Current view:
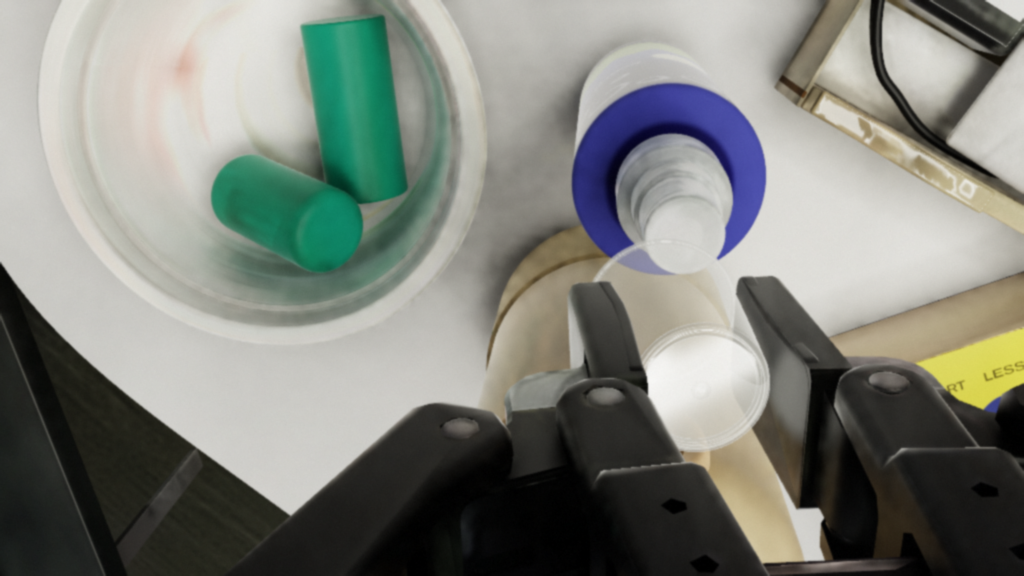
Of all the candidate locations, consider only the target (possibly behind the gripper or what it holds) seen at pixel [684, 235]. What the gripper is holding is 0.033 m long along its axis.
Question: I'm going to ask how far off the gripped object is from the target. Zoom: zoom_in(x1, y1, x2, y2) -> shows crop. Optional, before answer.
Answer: zoom_in(470, 120, 770, 420)
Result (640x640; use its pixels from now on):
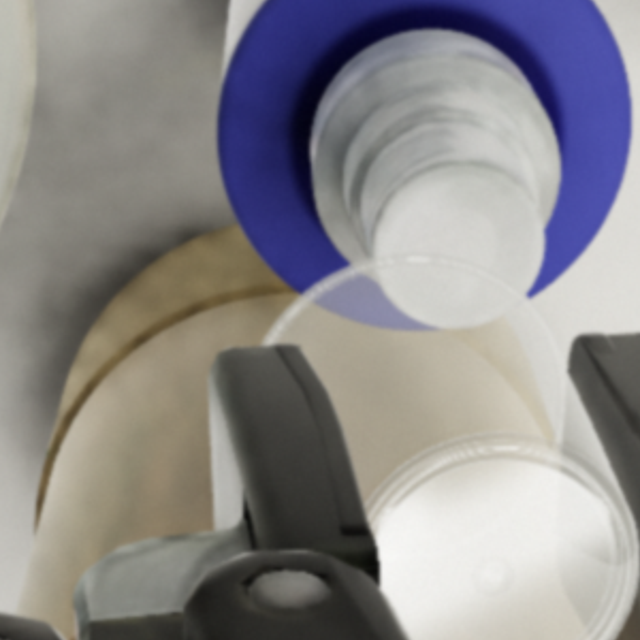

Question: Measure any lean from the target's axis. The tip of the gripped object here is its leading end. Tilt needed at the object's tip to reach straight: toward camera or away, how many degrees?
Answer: Away, 3°

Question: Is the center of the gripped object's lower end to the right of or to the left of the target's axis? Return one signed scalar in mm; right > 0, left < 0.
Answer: -7.9

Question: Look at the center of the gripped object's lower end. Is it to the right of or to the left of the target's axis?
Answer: Left

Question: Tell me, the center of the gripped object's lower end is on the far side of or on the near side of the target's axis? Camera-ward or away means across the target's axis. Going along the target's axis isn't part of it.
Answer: Far side

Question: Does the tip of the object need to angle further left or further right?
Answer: Further right

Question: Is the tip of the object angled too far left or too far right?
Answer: Too far left

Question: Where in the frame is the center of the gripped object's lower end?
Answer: (405, 408)

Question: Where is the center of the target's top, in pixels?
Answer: (457, 246)

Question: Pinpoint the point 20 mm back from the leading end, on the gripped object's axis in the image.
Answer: (454, 502)

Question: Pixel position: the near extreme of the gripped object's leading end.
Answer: (370, 257)

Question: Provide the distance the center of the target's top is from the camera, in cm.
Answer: 22.3 cm

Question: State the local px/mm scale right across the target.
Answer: 10.2

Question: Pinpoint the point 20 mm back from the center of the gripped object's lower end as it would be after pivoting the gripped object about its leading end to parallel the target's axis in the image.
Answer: (420, 498)

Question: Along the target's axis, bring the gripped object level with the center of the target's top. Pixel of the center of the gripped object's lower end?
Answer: (383, 277)
